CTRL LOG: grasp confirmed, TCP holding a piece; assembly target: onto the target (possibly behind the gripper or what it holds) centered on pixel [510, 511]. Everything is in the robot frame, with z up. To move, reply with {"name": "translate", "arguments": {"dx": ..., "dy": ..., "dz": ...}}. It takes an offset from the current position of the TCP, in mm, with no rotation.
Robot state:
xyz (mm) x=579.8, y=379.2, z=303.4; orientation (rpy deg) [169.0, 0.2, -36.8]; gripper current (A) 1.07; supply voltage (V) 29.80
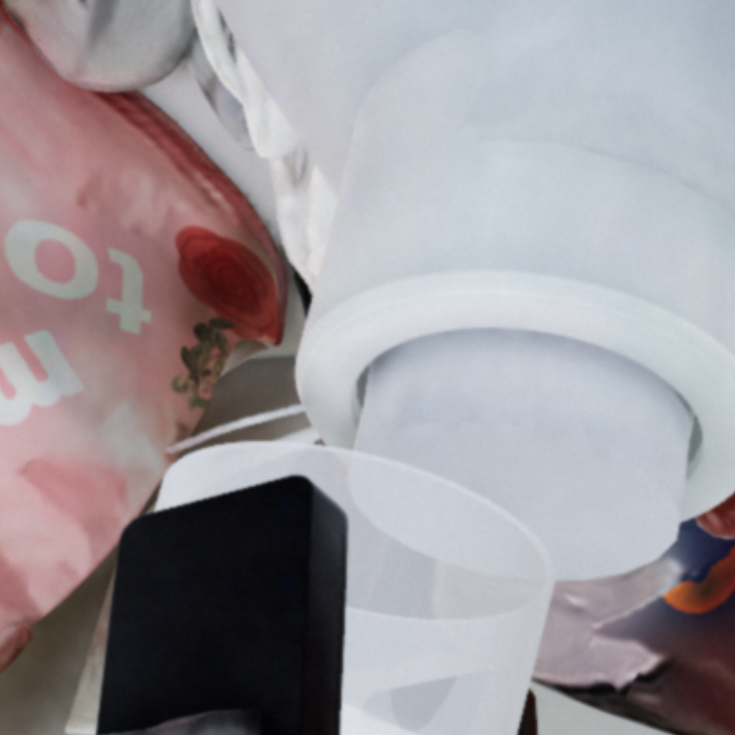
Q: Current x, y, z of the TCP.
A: x=579.8, y=379.2, z=303.4
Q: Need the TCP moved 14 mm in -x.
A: {"name": "translate", "arguments": {"dx": -14.0, "dy": 0.0, "dz": 0.0}}
